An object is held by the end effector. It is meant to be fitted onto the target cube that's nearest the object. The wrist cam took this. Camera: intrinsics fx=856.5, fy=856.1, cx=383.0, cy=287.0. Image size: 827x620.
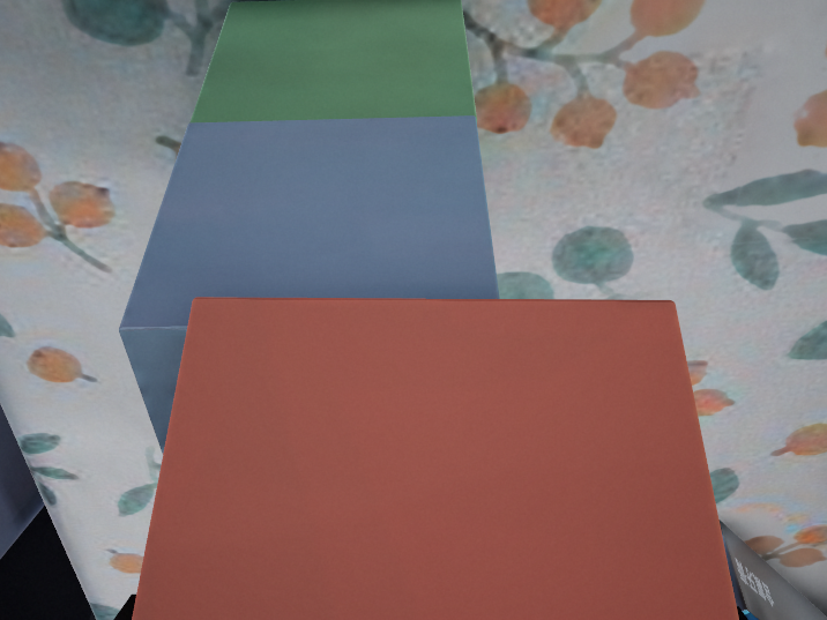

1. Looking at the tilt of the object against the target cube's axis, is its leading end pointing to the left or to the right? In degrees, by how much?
Right, 1°

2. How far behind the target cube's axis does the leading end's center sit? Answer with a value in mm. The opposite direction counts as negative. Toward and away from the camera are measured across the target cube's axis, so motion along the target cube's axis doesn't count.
-26.0

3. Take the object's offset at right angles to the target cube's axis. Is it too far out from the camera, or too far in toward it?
Too far in toward the camera, 26.0 mm.

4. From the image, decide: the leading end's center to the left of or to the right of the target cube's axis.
Right

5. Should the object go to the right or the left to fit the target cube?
It should go to the left.

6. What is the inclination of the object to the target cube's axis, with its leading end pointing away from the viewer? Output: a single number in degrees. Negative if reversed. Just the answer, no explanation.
-12

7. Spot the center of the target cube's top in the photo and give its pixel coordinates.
(325, 445)

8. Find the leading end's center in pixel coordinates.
(428, 409)

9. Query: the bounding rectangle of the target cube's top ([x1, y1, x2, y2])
[114, 321, 505, 538]

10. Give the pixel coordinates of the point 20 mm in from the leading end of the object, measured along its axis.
(428, 517)

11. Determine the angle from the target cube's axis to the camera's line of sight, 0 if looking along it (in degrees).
54°

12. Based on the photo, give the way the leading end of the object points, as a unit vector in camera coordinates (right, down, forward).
[0.03, -0.81, 0.58]

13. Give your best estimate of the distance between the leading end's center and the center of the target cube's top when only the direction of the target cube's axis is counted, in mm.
10.8 mm

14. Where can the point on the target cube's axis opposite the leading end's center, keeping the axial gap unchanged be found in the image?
(321, 489)

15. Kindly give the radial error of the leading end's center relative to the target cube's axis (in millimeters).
32.7 mm
